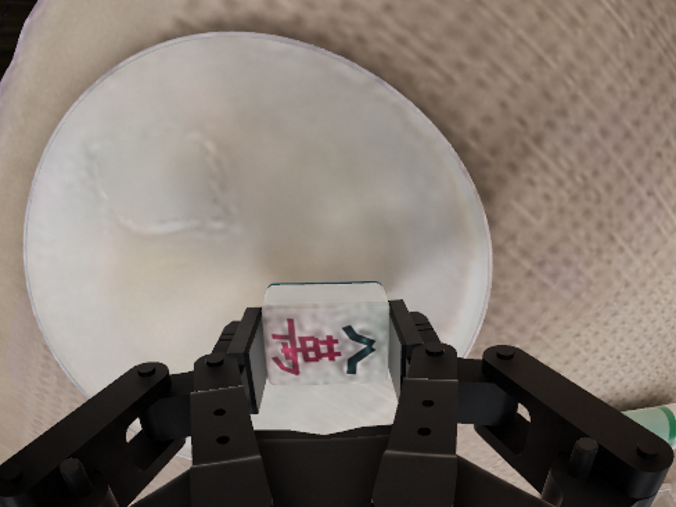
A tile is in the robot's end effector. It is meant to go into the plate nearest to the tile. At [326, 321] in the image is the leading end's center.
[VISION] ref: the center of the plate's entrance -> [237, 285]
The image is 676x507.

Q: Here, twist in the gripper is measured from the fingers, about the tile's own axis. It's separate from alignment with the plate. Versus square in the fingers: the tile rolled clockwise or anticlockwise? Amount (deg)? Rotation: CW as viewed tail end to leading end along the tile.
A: clockwise, 2°
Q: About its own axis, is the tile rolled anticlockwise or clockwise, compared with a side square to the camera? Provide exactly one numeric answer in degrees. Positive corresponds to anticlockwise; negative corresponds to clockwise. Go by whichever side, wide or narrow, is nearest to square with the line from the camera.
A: -1
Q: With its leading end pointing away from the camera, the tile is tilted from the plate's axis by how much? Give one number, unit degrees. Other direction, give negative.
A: 7
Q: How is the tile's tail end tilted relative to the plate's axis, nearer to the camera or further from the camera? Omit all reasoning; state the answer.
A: nearer
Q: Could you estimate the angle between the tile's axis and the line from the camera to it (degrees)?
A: 28°
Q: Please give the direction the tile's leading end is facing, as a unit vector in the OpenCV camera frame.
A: [-0.01, -0.26, 0.96]
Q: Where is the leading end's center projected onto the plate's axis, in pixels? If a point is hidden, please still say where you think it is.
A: [230, 308]
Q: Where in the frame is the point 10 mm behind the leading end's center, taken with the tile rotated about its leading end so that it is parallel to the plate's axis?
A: [326, 337]
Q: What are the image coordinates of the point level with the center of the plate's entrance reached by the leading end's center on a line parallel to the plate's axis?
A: [325, 297]
